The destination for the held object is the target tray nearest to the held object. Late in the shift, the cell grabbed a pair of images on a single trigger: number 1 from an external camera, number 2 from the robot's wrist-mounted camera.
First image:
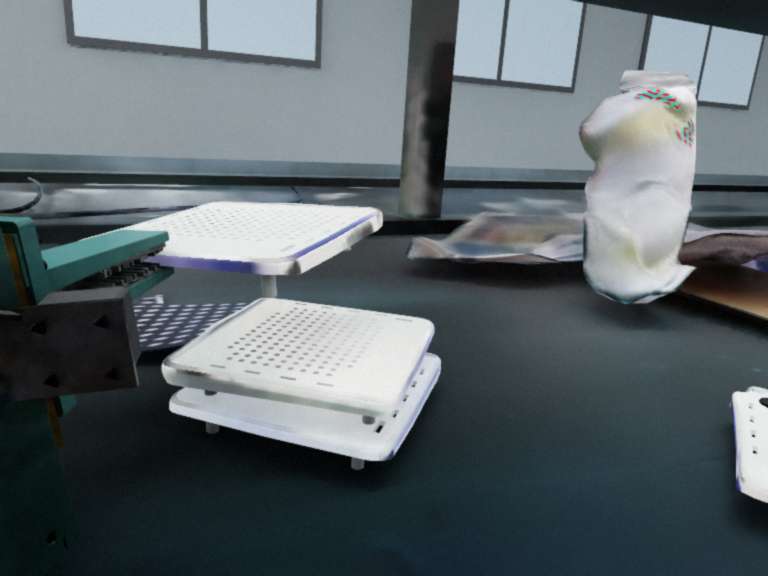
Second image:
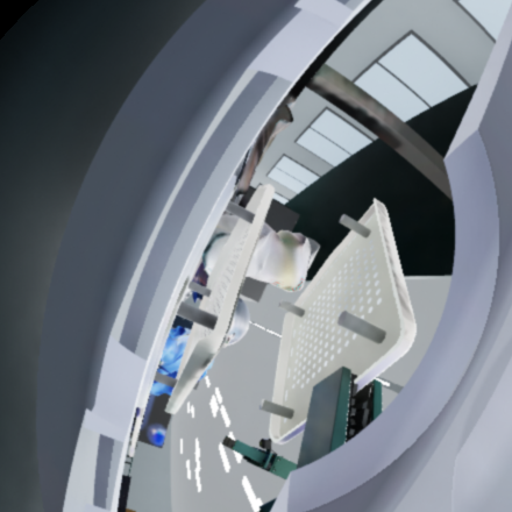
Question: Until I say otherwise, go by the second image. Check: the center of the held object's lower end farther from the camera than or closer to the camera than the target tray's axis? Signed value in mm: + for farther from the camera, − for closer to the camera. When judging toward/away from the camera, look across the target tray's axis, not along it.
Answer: -33.1

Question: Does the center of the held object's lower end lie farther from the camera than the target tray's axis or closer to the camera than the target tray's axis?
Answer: closer

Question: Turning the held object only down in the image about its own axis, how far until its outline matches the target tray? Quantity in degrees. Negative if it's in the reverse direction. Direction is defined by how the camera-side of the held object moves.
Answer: 6

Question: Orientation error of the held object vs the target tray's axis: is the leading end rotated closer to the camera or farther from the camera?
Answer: farther

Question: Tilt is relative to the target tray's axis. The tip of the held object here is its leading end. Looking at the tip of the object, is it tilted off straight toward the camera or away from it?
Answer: Away

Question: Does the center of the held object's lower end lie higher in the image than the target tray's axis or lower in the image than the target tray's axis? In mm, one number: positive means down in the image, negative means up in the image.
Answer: -17.0
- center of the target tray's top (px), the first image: (312, 337)
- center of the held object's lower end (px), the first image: (244, 263)
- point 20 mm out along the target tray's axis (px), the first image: (313, 302)
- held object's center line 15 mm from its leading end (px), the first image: (241, 236)
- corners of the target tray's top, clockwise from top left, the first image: (149, 361), (258, 294), (437, 318), (397, 403)
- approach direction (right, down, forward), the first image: [-0.06, 0.96, 0.28]
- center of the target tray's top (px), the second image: (218, 303)
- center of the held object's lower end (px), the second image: (301, 308)
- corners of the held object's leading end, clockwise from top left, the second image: (344, 212), (346, 319), (258, 411), (279, 303)
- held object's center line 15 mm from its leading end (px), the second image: (324, 318)
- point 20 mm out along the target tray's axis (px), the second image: (246, 315)
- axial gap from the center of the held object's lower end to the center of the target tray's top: 39.2 mm
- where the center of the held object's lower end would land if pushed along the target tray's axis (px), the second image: (236, 278)
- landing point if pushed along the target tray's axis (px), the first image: (245, 333)

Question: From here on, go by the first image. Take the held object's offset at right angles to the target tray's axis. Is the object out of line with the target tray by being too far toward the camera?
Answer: No

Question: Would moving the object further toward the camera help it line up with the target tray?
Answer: Yes
